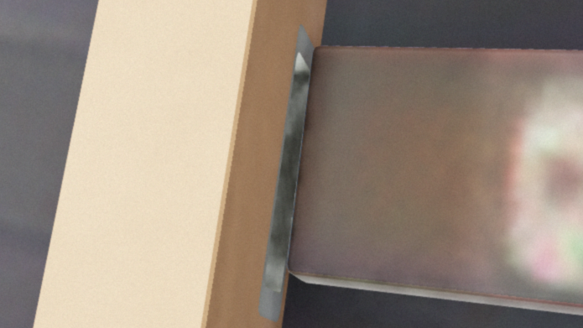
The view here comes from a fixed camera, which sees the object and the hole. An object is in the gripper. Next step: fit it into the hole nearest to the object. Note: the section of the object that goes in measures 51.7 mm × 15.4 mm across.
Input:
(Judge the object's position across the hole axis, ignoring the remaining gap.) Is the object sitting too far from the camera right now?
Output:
Yes
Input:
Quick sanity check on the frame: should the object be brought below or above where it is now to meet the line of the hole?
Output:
Below
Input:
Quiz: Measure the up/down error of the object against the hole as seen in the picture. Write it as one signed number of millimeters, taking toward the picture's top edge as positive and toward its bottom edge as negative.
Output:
+2.6 mm
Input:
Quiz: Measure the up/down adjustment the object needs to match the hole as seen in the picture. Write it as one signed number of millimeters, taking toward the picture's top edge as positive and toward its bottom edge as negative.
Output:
-2.6 mm
